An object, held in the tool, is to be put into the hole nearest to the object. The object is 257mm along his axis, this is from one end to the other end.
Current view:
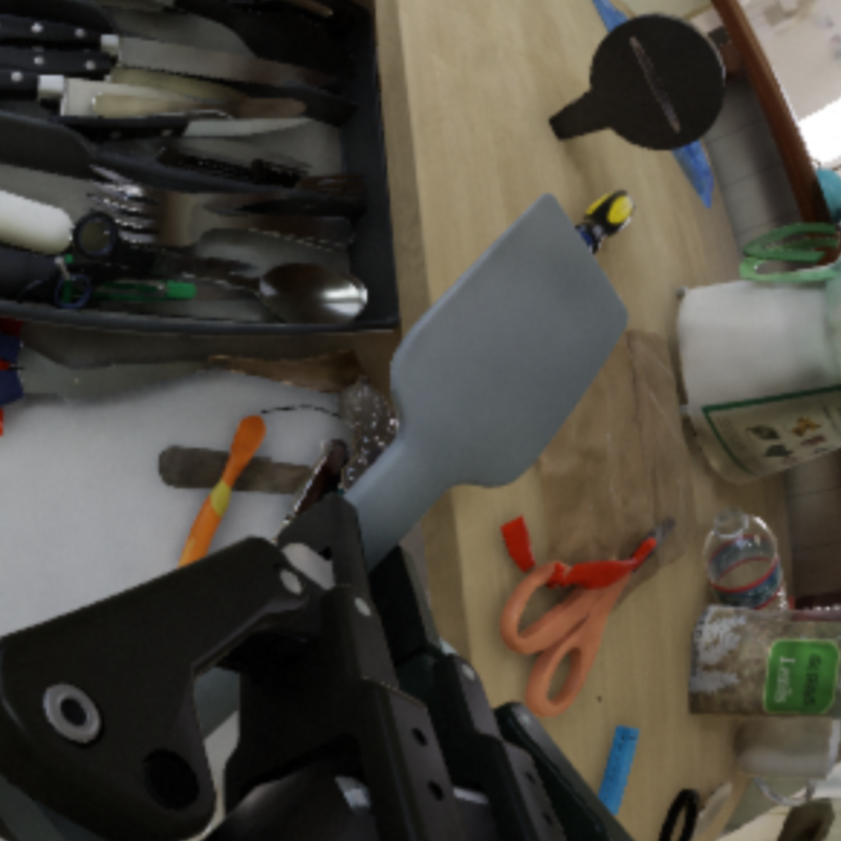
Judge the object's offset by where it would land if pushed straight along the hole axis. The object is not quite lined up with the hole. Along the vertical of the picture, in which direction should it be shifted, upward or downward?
Upward
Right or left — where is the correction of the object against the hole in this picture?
Left
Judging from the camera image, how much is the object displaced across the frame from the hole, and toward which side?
13.0 mm toward the right
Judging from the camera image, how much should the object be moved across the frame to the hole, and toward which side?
13.0 mm toward the left
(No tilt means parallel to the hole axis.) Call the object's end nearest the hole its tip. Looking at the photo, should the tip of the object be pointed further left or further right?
It should be pointed further left.
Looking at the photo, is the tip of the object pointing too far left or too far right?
It's pointing too far right.
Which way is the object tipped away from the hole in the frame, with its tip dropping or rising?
rising
